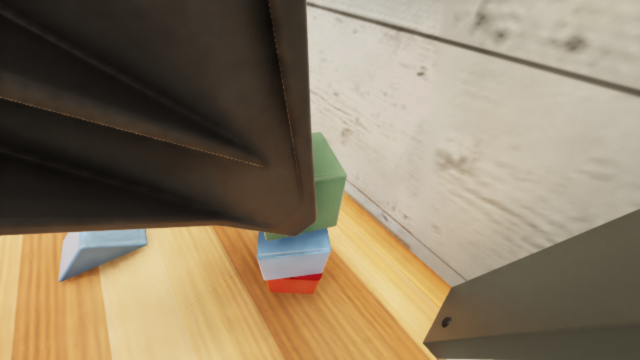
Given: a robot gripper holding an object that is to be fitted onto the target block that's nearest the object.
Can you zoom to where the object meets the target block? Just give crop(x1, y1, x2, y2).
crop(230, 120, 390, 280)
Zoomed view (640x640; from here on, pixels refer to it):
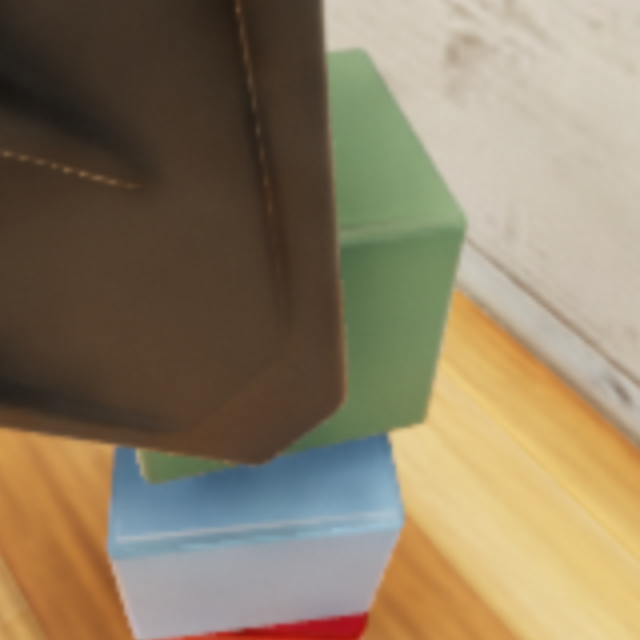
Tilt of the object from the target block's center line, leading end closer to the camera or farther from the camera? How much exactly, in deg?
closer, 4°
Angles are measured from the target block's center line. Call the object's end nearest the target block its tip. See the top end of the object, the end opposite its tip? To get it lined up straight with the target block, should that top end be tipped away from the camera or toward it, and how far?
Toward the camera, 4 degrees.
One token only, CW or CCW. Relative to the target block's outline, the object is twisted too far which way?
CCW
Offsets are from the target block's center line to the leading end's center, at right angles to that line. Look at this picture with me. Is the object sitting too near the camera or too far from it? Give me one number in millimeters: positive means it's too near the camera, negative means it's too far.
-6.3 mm
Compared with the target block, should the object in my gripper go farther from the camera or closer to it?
It should go closer to the camera.
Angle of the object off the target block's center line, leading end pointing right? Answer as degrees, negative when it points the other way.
4
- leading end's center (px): (266, 348)
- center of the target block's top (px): (253, 405)
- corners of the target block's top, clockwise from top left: (122, 304), (365, 295), (409, 523), (101, 554)
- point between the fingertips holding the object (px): (286, 294)
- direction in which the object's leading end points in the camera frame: [-0.06, 0.74, 0.67]
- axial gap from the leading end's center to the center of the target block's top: 1.9 mm
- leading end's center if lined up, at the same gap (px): (254, 395)
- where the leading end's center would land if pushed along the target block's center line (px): (265, 357)
